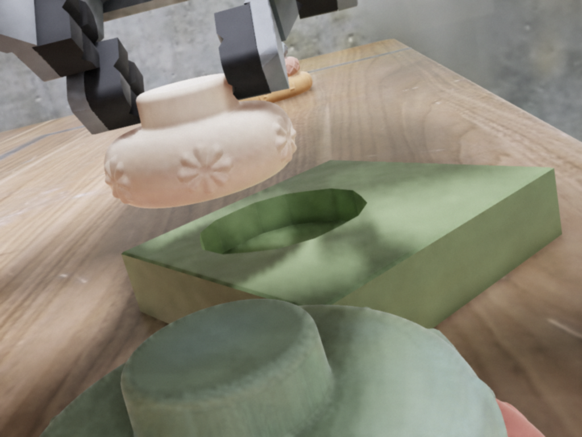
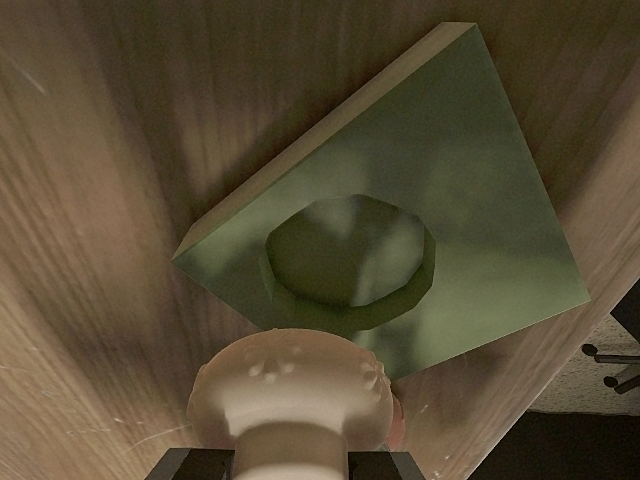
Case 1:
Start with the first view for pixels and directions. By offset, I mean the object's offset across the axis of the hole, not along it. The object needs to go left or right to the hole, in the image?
Right
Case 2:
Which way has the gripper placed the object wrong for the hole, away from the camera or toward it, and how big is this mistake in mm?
Toward the camera, 19 mm.
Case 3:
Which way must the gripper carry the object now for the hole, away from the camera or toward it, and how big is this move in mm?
Away from the camera, 19 mm.
